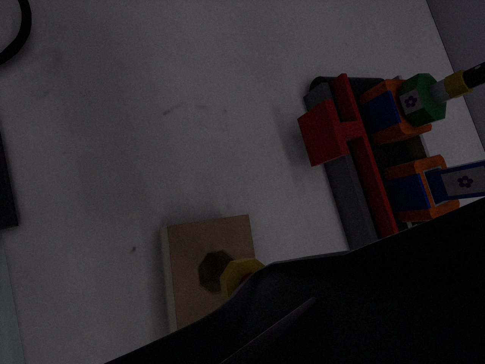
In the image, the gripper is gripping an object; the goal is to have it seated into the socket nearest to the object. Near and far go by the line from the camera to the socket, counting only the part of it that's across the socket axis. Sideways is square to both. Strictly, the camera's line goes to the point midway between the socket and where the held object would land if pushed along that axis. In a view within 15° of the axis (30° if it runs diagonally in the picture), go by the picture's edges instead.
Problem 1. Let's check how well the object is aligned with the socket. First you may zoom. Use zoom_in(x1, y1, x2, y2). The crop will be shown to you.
zoom_in(170, 230, 270, 330)
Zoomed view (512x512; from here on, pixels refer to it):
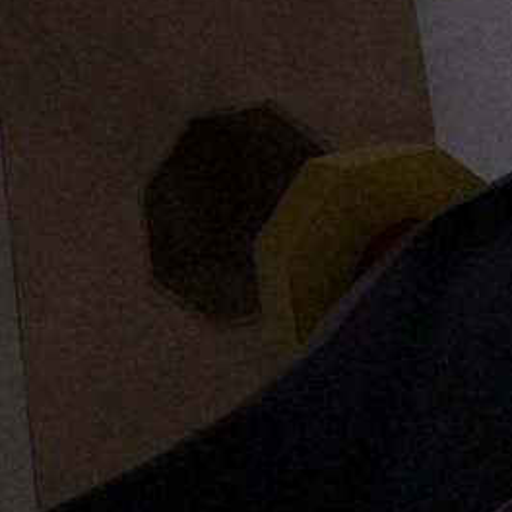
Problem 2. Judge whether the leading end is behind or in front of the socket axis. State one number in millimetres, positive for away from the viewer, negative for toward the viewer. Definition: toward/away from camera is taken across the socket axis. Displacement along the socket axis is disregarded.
-0.2
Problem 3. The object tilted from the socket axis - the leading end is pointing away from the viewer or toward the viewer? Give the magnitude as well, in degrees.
7 degrees away
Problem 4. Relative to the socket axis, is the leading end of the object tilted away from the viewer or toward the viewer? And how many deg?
7 degrees away
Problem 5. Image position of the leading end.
(318, 244)
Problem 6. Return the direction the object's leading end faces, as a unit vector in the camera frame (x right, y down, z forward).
[-0.31, 0.25, 0.92]
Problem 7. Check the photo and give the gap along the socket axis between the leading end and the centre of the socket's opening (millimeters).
24.5
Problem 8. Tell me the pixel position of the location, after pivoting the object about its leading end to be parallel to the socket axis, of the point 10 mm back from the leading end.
(357, 259)
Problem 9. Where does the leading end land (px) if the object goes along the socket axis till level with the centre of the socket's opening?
(242, 214)
